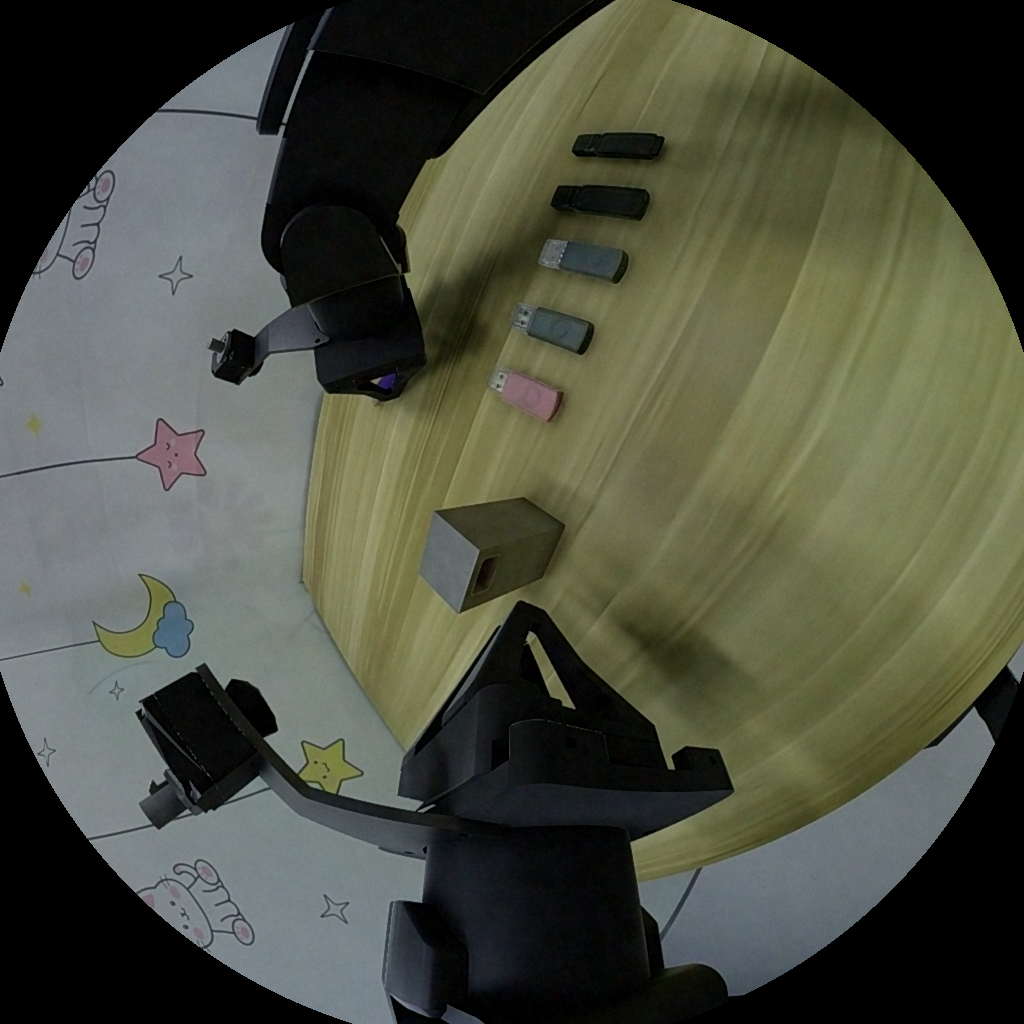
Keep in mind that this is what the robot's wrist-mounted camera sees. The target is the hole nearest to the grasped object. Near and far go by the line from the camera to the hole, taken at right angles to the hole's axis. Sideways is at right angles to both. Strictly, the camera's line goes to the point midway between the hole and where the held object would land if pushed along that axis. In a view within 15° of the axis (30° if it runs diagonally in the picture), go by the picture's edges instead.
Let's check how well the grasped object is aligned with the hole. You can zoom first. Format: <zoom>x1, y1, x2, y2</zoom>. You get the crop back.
<zoom>440, 510, 560, 630</zoom>
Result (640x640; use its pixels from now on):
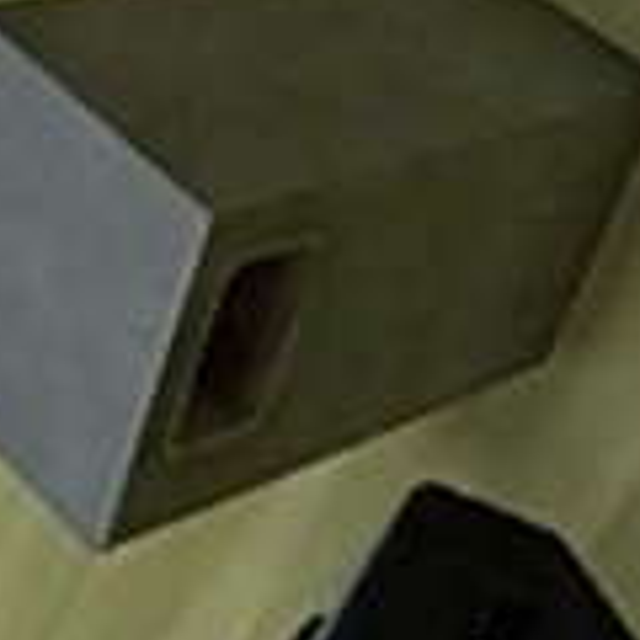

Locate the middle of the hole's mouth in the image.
(245, 347)

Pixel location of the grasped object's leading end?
(383, 537)

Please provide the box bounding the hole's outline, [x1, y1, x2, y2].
[166, 237, 325, 454]

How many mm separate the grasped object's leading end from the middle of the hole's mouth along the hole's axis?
16.0 mm

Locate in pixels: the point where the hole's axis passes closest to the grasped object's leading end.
(375, 461)

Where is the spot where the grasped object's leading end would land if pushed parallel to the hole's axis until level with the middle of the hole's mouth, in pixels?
(260, 428)

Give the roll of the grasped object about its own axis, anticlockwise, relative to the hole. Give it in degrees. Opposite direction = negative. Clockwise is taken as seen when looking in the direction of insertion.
-7.1

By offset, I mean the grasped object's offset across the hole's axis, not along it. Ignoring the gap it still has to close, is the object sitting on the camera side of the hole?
No

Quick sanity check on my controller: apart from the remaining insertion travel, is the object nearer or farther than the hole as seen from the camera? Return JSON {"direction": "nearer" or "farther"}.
{"direction": "farther"}

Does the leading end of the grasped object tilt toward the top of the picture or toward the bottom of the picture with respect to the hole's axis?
up

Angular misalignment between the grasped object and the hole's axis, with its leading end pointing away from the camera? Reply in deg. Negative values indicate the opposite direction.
-8.2

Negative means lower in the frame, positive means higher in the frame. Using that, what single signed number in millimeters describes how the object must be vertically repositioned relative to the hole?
+4.4 mm

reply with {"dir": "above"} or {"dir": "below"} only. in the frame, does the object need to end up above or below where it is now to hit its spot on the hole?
{"dir": "above"}
